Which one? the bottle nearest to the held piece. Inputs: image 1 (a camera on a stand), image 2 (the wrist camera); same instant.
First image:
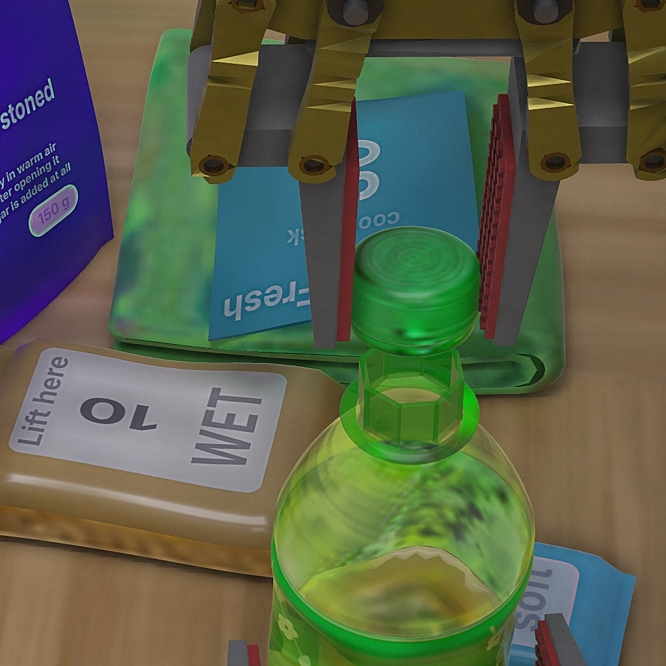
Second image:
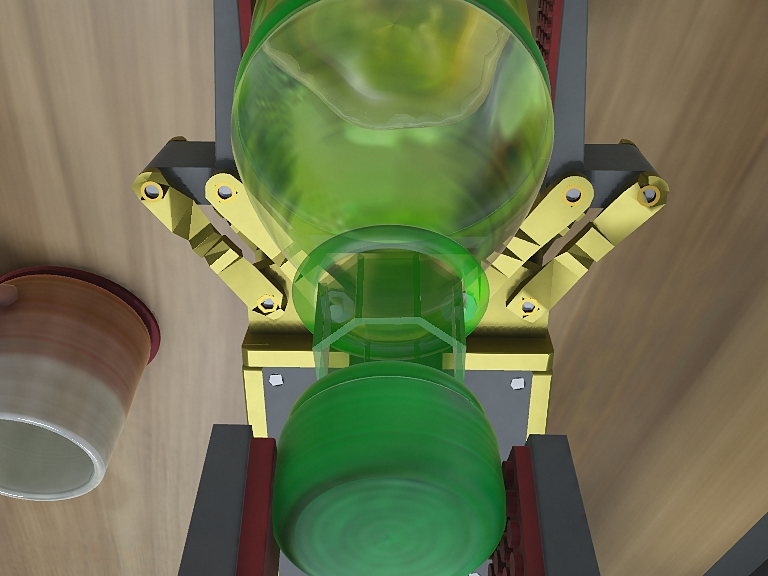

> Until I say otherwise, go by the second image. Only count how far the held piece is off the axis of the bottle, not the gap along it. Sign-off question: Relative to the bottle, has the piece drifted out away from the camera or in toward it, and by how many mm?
In toward the camera, 2 mm
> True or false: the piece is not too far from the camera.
True
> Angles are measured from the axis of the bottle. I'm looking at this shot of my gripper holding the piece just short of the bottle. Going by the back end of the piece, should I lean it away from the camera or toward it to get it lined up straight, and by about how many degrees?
Away from the camera, 10.1°
